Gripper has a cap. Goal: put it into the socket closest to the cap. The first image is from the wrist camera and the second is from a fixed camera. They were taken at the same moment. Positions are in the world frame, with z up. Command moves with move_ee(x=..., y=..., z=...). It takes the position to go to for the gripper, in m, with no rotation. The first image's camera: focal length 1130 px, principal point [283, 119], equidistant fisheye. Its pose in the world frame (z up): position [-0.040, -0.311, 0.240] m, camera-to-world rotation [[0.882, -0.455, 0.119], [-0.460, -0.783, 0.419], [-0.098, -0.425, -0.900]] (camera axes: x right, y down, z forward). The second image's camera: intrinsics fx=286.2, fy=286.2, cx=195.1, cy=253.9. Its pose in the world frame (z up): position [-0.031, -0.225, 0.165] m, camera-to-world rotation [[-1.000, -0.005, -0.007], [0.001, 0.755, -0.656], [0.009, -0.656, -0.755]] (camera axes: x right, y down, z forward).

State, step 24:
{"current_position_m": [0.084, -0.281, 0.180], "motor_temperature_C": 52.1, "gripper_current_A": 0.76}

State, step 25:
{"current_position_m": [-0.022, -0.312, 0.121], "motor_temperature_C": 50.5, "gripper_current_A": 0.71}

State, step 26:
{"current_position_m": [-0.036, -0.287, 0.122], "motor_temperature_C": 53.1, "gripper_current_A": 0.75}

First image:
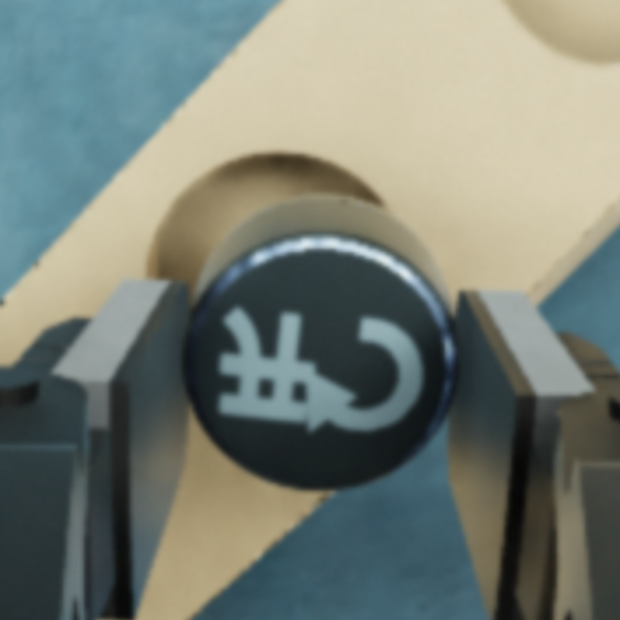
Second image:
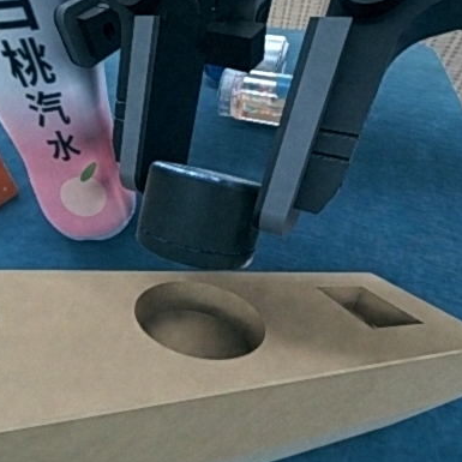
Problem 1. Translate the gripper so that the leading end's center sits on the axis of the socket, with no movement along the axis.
move_ee(x=-0.041, y=-0.284, z=0.123)
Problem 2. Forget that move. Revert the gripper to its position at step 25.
move_ee(x=-0.022, y=-0.312, z=0.121)
